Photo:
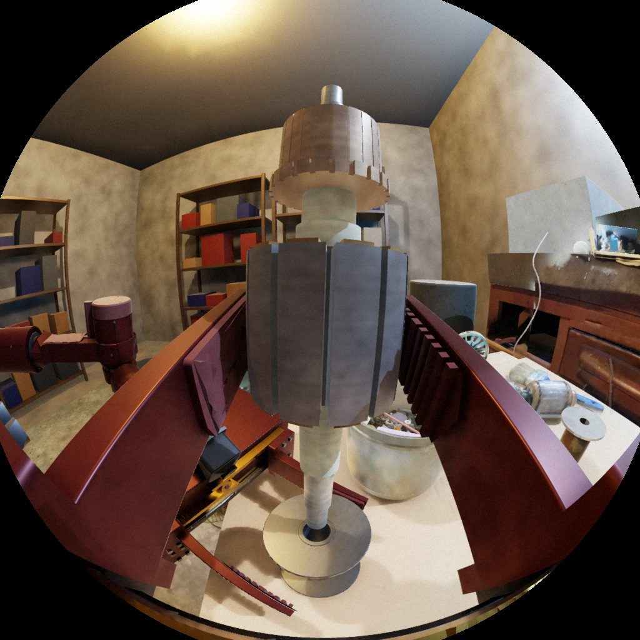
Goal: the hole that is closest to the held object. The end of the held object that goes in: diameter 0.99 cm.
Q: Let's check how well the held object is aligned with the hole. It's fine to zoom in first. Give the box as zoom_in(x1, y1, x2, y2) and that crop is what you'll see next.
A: zoom_in(260, 480, 360, 580)
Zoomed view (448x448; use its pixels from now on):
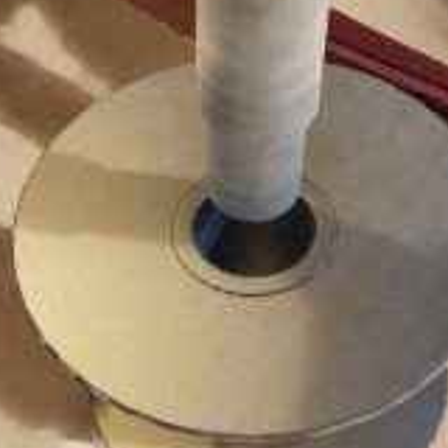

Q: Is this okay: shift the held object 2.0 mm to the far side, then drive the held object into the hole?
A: Not yet. That move goes the wrong way. Tilt the held object's top 4 degrees left and 3 degrees to the near side, pivoting on its leading end. Shift the held object 2.0 mm to the near side. Then slide it straight in.

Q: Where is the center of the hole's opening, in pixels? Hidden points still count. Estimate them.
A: (253, 227)

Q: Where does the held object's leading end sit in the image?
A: (253, 190)

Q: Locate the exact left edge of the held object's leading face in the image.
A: (207, 191)

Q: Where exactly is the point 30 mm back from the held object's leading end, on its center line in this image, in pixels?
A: (261, 35)

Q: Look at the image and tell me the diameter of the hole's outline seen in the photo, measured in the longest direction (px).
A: 122 px

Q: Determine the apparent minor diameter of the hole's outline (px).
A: 95 px

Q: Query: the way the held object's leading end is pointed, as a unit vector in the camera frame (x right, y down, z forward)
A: [-0.03, 0.99, 0.16]

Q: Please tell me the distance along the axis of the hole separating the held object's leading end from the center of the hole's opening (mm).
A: 6.2 mm

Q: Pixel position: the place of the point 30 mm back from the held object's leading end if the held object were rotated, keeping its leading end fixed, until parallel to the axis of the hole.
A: (241, 49)

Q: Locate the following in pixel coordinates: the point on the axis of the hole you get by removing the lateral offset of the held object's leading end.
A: (251, 205)

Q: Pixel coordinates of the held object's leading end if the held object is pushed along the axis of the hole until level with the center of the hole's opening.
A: (255, 213)
